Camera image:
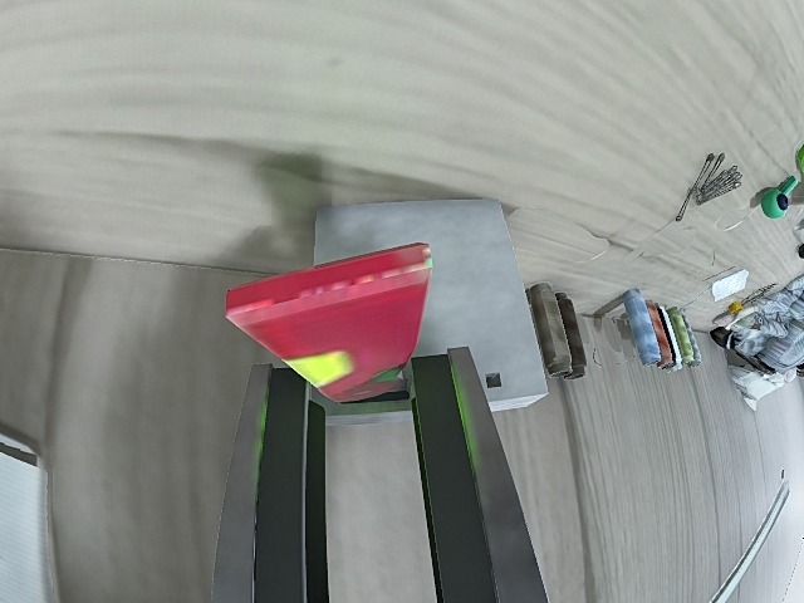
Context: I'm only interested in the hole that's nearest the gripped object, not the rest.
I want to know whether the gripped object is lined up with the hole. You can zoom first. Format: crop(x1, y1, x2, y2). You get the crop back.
crop(280, 270, 470, 460)
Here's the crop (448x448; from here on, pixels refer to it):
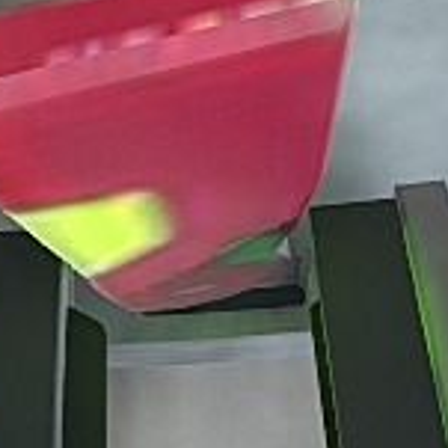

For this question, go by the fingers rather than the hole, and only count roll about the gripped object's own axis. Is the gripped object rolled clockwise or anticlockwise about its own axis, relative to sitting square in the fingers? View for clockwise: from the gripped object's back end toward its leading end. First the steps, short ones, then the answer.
Across its leading end, its midline runs from [168, 293] to [243, 274]
Square in the fingers, that would run from [167, 287] to [244, 281]
So it's rolled about 10° anticlockwise
Answer: anticlockwise

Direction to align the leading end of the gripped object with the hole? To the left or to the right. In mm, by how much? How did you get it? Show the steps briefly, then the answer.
Leading end at [205, 284], hole at [224, 286]
Gap along the axis ≈ 3.4 mm
Pushed straight in, it lands at [207, 290]
Its miss has a component of 16.4 px to the left
Scale that way ≈ 7.9 px/mm
Offset = 16.4 / 7.9 = 2.1 mm
Answer: right, 2.1 mm

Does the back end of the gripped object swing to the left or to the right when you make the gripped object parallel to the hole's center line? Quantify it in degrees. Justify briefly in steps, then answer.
Leading end at [205, 284]
50 mm back along its center line: [156, 163]
If it were straight, that would be at [156, 125]
The difference has a component of 1.8 px to the right
At about 14.44 px/mm, that's 1.8 / 14.44 = 0.1 mm
Its back end leans asin(0.1 / 50) = 0° that way
Answer: 0°

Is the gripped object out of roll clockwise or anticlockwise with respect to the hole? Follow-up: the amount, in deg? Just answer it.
anticlockwise, 11°

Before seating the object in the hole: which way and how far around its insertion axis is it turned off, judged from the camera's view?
counterclockwise 11°

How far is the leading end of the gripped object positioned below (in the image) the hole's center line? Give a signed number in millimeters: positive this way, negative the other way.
0.5

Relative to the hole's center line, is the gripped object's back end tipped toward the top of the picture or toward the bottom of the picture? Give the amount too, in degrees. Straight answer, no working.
down, 3°

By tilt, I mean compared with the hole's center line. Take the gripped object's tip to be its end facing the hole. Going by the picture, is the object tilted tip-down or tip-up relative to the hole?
tip-up

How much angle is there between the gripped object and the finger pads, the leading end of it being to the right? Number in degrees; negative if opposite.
-1
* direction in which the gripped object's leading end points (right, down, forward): [-0.02, 0.39, 0.92]
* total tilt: 3°
